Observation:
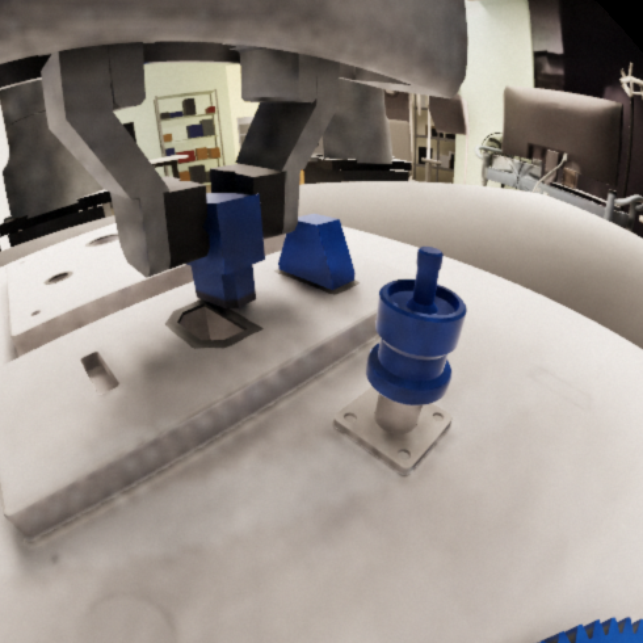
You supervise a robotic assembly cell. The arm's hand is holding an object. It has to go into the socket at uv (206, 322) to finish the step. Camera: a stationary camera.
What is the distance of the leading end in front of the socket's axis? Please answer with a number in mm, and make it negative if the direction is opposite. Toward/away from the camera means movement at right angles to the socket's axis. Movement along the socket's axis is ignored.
-10

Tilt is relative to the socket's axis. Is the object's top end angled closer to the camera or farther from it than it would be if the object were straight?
It's angled farther from the camera.

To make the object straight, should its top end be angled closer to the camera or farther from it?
It should be angled closer to the camera.
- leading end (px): (223, 297)
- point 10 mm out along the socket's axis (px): (199, 283)
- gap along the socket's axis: 1 mm
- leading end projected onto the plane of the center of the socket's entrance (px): (223, 300)
